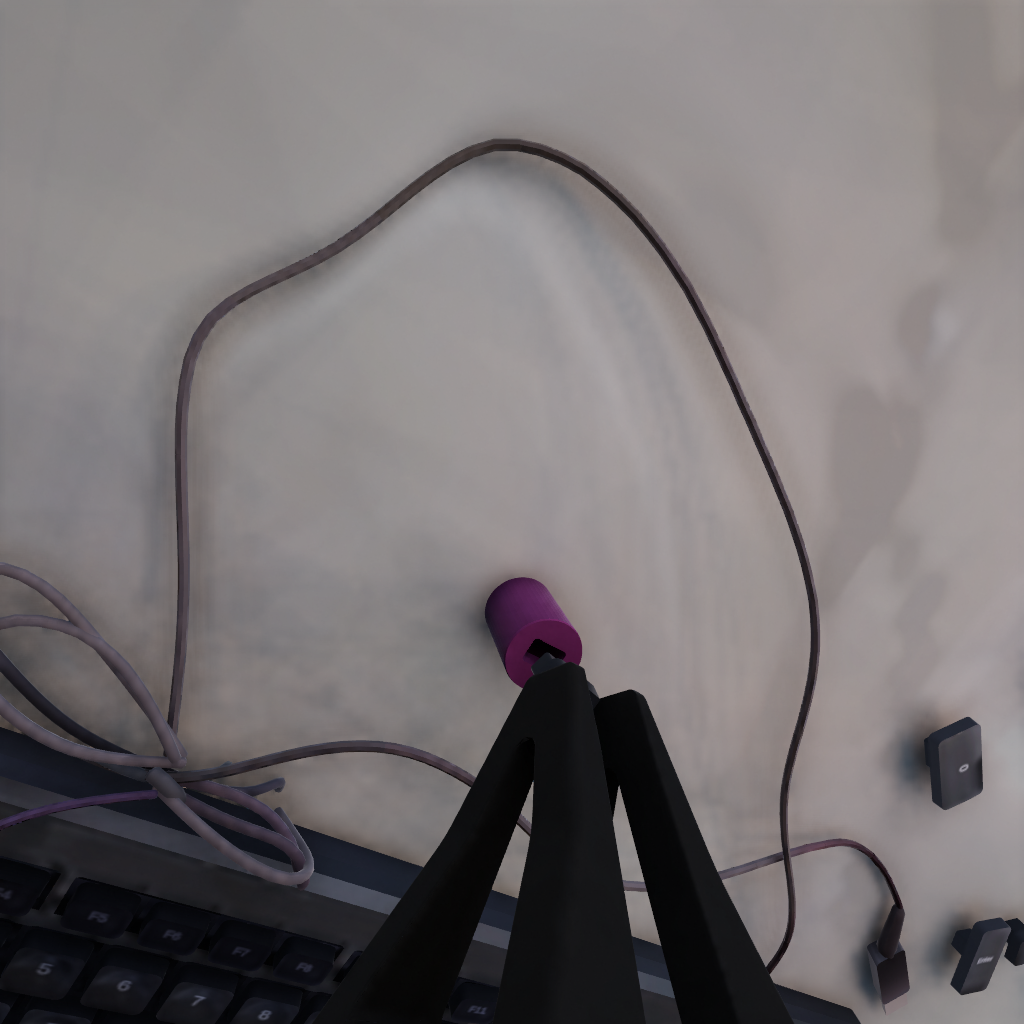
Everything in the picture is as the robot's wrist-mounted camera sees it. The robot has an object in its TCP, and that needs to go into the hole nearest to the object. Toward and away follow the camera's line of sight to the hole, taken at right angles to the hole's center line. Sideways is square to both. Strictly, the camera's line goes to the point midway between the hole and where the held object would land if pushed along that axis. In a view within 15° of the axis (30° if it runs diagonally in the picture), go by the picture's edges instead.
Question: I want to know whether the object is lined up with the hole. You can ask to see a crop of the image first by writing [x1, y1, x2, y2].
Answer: [480, 580, 610, 710]
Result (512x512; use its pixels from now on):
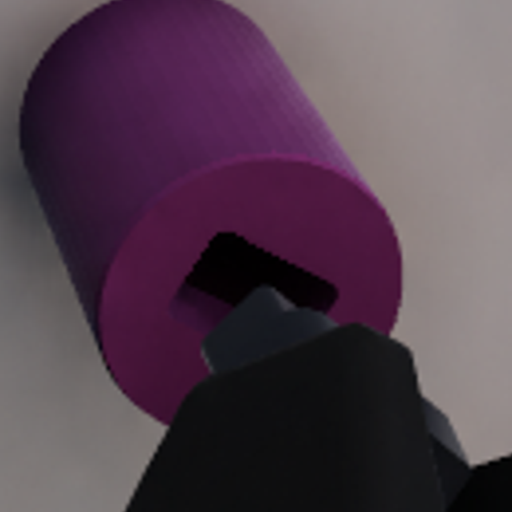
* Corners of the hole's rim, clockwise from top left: [220, 227], [344, 289], [285, 374], [161, 314]
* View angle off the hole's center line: 34.5°
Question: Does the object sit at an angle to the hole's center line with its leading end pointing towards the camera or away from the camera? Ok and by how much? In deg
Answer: Towards, 3.3°
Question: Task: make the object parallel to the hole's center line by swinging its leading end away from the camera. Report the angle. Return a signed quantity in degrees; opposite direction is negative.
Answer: 3.3
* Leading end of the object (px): [277, 353]
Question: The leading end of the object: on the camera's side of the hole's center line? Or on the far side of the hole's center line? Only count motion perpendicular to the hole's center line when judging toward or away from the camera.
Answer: Camera's side
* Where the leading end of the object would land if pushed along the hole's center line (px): [216, 237]
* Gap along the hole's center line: 13.5 mm
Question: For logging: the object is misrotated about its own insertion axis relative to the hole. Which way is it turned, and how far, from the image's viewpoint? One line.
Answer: clockwise 12.5 degrees
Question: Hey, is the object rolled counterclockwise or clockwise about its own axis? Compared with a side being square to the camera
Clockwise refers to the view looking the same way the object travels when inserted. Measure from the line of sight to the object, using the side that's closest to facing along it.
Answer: Counterclockwise
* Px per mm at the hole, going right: 15.9
